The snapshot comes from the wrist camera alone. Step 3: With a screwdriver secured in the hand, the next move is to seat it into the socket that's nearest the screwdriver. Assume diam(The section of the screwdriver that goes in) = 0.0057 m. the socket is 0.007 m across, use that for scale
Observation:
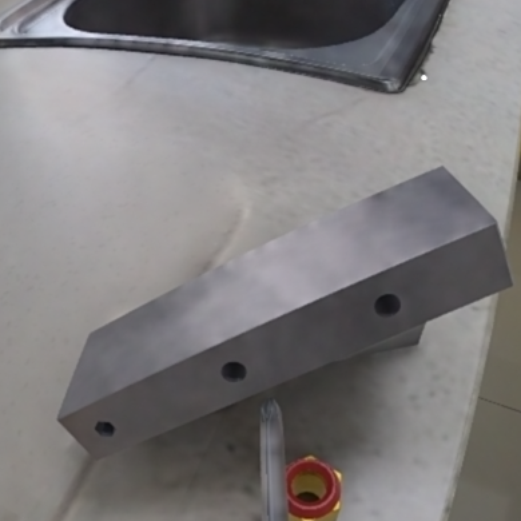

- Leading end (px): (270, 397)
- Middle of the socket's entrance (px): (233, 372)
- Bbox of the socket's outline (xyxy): [220, 361, 246, 382]
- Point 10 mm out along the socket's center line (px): (233, 395)
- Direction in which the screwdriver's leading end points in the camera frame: [-0.05, -0.63, 0.78]
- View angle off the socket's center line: 37.4°
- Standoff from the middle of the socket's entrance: 5.0 mm
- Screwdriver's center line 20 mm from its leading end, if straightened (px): (273, 450)
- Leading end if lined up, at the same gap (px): (233, 383)
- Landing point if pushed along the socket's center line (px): (269, 385)

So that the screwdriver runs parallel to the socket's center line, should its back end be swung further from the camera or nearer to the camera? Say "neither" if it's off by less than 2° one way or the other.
neither

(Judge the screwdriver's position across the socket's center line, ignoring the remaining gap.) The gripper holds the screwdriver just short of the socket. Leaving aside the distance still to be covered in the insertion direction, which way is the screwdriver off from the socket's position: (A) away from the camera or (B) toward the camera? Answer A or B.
A

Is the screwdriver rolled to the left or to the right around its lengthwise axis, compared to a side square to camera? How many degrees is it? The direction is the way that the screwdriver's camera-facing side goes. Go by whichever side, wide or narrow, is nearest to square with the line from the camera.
25.6° left
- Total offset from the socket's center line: 10.9 mm
